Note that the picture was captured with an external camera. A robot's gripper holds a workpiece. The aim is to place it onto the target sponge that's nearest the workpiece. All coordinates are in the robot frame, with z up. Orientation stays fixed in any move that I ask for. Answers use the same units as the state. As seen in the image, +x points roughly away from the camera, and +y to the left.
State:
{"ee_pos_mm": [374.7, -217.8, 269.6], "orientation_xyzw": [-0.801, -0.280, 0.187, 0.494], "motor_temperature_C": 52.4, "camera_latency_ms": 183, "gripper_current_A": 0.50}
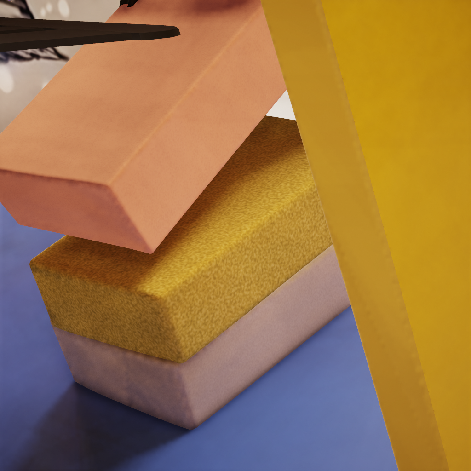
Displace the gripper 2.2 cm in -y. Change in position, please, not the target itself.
[0.0, -22.0, 0.0]
